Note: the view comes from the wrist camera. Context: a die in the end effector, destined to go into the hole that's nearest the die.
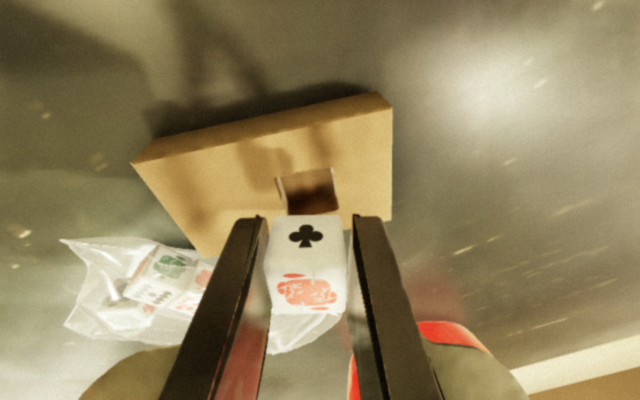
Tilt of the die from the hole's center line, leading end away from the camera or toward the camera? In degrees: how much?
5° away
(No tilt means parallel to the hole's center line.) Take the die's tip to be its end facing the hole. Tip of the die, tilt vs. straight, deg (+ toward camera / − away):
-5°
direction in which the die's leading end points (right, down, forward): [0.00, -0.56, 0.83]
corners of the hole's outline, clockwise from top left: (272, 177), (332, 164), (339, 209), (288, 220)
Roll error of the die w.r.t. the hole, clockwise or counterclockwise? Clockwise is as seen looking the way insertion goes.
clockwise
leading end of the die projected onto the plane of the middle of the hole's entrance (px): (304, 195)
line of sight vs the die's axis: 43°
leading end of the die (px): (309, 238)
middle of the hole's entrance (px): (308, 194)
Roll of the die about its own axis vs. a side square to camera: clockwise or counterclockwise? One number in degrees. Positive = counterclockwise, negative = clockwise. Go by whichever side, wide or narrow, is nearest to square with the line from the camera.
6
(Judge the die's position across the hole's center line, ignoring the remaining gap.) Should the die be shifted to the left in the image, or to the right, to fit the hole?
It should be shifted to the right.
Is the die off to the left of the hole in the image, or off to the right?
It's off to the left.
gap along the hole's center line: 17.7 mm
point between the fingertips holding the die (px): (309, 246)
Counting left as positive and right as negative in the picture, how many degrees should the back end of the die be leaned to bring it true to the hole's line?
-6°
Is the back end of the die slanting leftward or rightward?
It slants leftward.
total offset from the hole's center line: 1.2 mm
